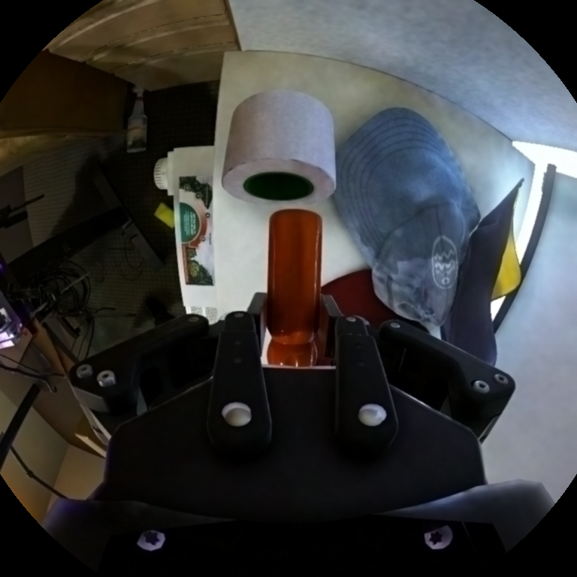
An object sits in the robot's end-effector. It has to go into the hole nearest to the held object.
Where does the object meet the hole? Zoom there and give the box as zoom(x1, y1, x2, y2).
zoom(150, 140, 430, 420)
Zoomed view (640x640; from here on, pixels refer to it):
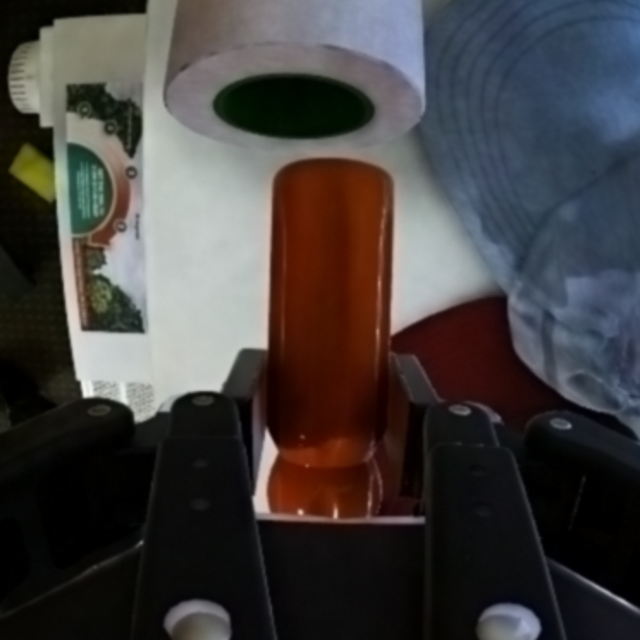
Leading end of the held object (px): (333, 167)
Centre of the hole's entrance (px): (293, 110)
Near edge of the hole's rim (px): (291, 77)
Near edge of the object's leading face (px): (336, 154)
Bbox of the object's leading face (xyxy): [278, 154, 389, 178]
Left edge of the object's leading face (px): (278, 166)
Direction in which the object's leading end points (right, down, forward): [0.03, -0.99, -0.10]
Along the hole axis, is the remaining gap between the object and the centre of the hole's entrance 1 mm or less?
No
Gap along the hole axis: 14 mm
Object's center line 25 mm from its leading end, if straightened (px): (330, 268)
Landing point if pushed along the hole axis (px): (335, 117)
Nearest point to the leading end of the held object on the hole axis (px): (290, 161)
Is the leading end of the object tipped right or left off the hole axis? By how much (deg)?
0.6° left
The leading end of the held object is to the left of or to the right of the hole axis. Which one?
Right
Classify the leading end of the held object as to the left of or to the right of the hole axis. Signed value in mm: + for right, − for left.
10
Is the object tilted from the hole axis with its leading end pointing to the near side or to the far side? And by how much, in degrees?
6.1° to the near side
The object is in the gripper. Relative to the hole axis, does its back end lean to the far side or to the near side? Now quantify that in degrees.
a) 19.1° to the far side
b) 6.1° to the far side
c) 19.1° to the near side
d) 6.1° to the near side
b
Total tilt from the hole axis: 6.1°
